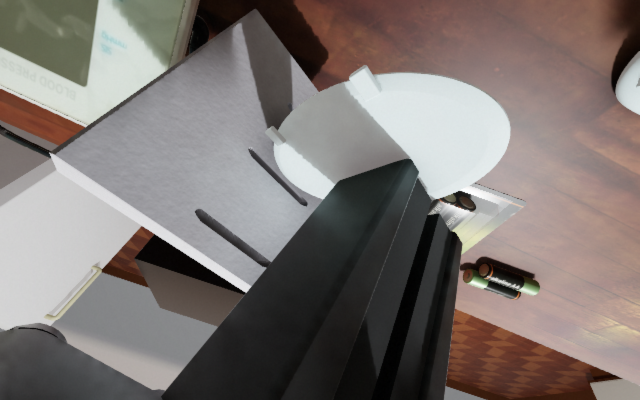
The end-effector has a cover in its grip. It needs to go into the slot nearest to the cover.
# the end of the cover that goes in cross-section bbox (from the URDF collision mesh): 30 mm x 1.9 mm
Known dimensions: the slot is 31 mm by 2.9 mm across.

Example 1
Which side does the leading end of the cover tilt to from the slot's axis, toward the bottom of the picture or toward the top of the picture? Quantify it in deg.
Up, 1°
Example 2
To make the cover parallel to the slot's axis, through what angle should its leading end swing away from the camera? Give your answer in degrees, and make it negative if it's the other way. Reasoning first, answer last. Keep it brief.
If it were straight, the cover would be seen about 37° from end-on
It's seen about 31° from end-on
Its back end leans 37 - 31 = 6° nearer to the camera, so its leading end points further from the camera
Final answer: -6
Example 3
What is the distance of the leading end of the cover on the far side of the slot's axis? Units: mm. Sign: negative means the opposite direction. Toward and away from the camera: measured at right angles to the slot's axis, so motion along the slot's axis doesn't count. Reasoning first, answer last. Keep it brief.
Leading end at [288, 178], slot at [279, 179]
Gap along the axis ≈ 1.8 mm
Pushed straight in, it lands at [285, 179]
Its miss has a component of 5.2 px further from the camera
Scale that way ≈ 2.21 px/mm
Offset = 5.2 / 2.21 = 2.4 mm
Final answer: 2.4
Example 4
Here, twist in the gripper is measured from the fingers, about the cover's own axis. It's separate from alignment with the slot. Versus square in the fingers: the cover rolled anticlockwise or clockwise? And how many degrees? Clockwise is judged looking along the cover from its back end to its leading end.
Anticlockwise, 6°
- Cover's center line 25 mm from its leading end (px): [331, 166]
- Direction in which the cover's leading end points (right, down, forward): [-0.60, 0.07, 0.80]
